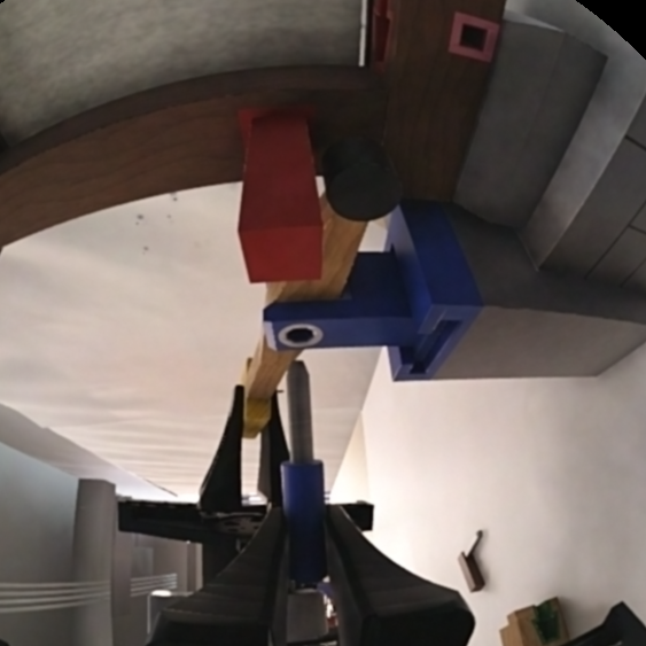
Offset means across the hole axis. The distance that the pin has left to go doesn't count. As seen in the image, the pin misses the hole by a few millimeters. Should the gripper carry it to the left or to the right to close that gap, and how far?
To the right, 1.7 mm

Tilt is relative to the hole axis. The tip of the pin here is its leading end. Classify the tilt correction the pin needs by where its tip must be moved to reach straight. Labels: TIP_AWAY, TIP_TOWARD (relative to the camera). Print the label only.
TIP_AWAY

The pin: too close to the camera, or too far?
Too far

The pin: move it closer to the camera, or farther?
Closer
